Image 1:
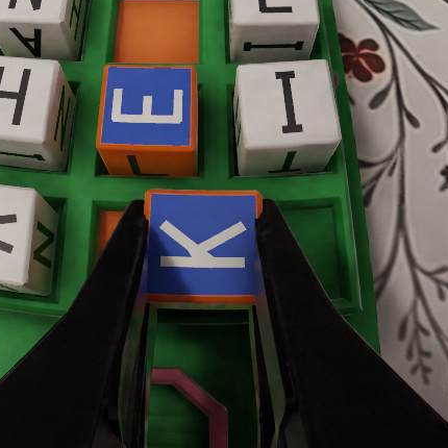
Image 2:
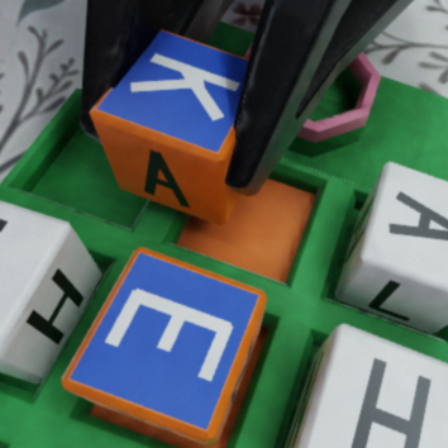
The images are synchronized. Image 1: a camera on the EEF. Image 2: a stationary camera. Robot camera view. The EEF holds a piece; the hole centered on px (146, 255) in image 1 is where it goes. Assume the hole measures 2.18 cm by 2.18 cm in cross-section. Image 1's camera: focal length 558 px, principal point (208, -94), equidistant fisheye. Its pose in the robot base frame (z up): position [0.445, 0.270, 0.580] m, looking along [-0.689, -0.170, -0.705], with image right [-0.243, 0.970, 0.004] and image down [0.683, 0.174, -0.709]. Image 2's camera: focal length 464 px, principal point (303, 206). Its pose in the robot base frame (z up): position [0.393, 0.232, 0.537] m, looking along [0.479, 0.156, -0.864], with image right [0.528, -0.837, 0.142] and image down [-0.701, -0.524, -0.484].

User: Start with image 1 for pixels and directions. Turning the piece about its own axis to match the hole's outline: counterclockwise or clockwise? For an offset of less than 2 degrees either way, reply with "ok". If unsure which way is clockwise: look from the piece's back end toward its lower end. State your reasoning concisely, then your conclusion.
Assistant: Across its lower end, its midline runs from (150, 260) to (253, 261)
Matched to the hole, that would run from (150, 261) to (253, 260)
So it's rolled about 1° clockwise
=> ok
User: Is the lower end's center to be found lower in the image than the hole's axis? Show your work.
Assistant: Lower end at (202, 261), hole at (146, 255)
Gap along the axis ≈ 5.3 mm
Pushed straight in, it lands at (202, 265)
Its miss has a component of 8.6 px toward the bottom of the picture
Scale that way ≈ 4.54 px/mm
Offset = 8.6 / 4.54 = 1.9 mm
=> yes
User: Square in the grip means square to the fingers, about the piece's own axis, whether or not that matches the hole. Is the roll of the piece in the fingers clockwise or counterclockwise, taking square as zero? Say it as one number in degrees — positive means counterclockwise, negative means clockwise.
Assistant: -1
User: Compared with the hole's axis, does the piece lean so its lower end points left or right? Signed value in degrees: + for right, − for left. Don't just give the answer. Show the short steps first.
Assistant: Lower end at (202, 261)
20 mm back along its center line: (202, 244)
If it were straight, that would be at (201, 244)
The difference has a component of 1.3 px right
At about 6.17 px/mm, that's 1.3 / 6.17 = 0.2 mm
Its back end leans asin(0.2 / 20) = 1° that way, so its lower end points left
=> -1
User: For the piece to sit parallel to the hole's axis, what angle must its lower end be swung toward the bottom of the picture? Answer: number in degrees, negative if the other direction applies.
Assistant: 0
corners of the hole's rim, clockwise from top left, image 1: (93, 201), (203, 204), (203, 310), (86, 305)
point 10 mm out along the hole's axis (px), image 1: (141, 247)
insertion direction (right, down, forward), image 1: [0.00, 0.71, 0.71]
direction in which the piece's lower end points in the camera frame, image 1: [-0.01, 0.71, 0.70]
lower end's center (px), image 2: (195, 165)
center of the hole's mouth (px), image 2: (249, 209)
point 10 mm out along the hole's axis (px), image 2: (252, 180)
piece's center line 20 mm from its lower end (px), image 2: (185, 86)
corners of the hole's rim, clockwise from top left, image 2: (215, 142), (326, 180), (289, 285), (163, 241)
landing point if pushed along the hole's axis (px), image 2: (197, 180)
